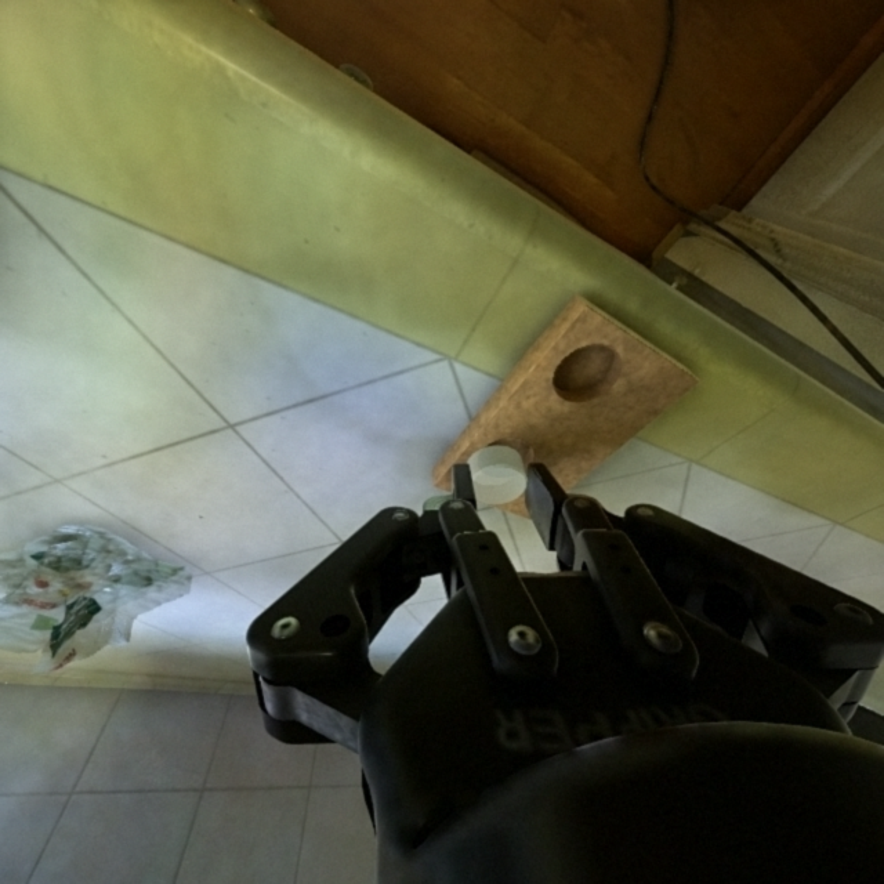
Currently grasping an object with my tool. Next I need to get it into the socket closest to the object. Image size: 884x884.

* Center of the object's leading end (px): [494, 466]
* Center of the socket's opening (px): [505, 459]
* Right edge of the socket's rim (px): [533, 453]
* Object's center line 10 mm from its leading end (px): [497, 482]
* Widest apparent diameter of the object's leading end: 57 px
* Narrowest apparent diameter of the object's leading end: 39 px
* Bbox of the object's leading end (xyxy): [465, 445, 522, 485]
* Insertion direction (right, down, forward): [-0.04, -0.68, 0.73]
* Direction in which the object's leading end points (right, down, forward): [-0.03, -0.66, 0.75]
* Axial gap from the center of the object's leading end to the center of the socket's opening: 6 mm
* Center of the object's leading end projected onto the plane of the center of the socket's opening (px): [492, 457]
